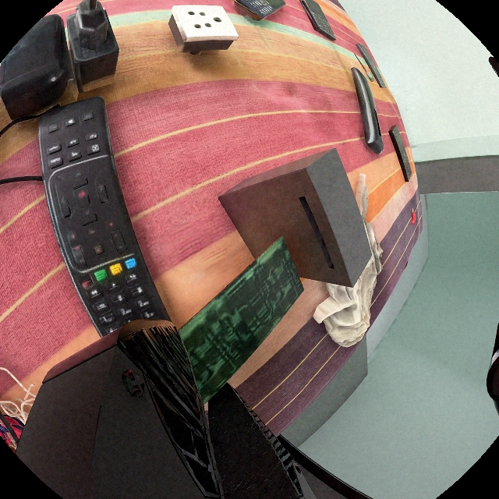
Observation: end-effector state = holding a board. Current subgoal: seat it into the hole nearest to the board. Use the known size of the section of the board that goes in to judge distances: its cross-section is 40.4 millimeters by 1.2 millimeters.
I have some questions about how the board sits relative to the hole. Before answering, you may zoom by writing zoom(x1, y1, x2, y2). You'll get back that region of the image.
zoom(110, 130, 400, 420)
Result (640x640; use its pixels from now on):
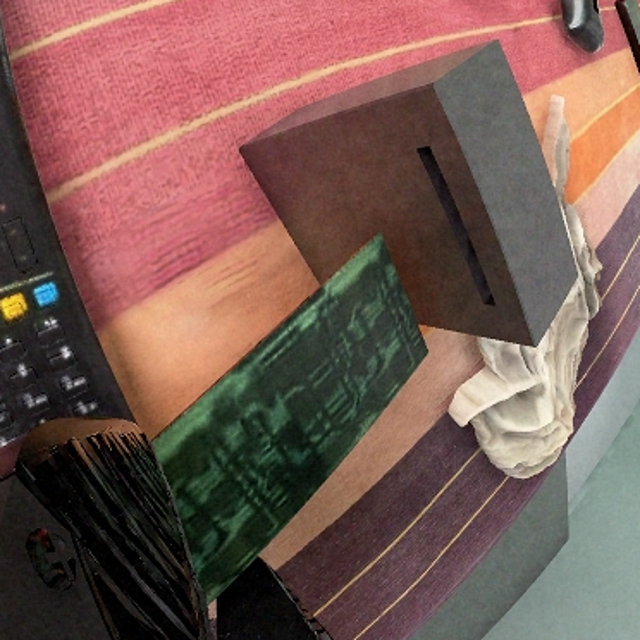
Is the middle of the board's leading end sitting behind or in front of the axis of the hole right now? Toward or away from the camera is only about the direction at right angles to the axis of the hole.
Behind
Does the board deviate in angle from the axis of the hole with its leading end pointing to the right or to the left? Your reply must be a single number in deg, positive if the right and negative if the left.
-1
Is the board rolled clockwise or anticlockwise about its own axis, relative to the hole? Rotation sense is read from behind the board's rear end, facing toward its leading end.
Clockwise
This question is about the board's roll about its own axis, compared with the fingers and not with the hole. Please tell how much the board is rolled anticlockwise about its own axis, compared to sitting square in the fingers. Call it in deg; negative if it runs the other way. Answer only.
-1
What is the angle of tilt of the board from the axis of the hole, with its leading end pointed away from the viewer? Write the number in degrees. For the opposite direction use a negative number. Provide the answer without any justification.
8
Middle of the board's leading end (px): (405, 296)
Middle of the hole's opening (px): (460, 232)
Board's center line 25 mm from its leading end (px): (351, 358)
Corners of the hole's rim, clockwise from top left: (415, 148), (429, 146), (496, 306), (483, 304)
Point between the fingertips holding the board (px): (183, 505)
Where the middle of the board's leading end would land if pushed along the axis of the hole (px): (417, 283)
